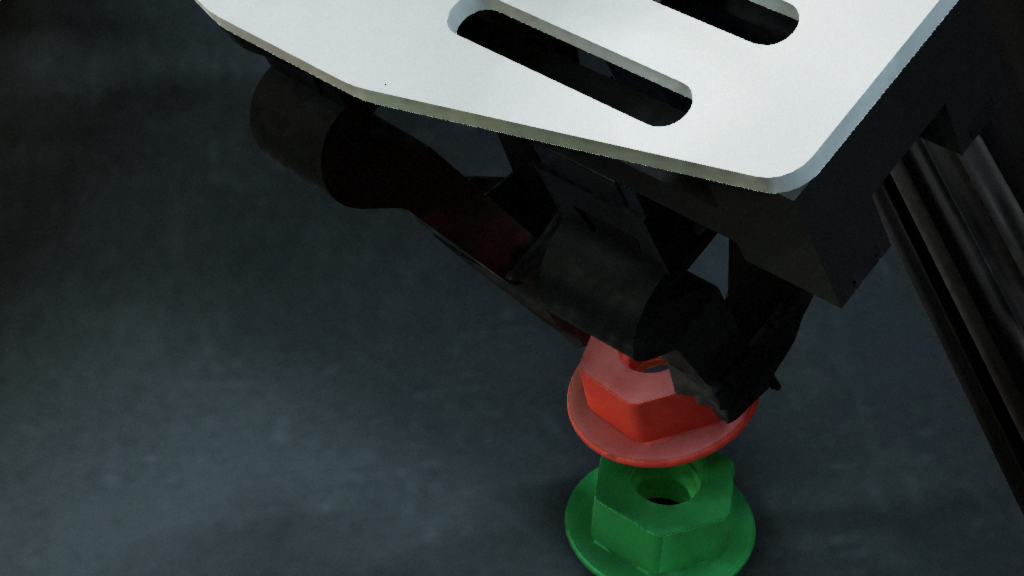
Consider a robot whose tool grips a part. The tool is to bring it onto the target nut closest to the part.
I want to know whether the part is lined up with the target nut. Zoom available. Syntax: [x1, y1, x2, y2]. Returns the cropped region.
[500, 236, 840, 576]
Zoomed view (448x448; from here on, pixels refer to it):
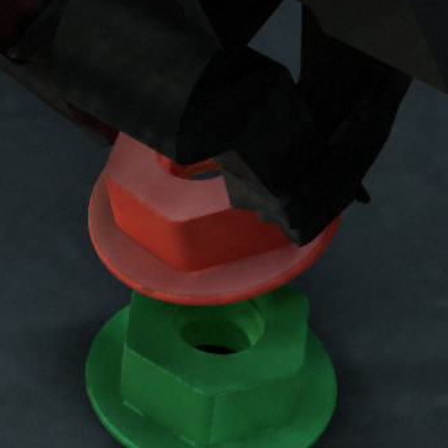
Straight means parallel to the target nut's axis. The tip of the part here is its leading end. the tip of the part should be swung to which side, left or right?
left
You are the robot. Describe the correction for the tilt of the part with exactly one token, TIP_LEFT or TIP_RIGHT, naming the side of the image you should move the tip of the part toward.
TIP_LEFT
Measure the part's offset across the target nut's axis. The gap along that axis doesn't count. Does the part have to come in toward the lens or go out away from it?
in
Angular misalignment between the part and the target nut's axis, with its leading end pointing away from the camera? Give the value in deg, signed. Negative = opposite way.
5
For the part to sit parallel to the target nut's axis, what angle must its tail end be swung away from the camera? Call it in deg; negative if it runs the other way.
5
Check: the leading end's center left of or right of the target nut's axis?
left
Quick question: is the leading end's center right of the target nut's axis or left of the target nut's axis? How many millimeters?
left, 2 mm
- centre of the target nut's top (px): [219, 319]
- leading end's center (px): [216, 209]
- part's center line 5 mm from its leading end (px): [210, 184]
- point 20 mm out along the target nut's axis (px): [232, 212]
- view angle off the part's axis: 42 deg
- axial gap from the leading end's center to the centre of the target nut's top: 11 mm
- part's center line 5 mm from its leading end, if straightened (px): [219, 182]
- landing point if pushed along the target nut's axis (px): [209, 265]
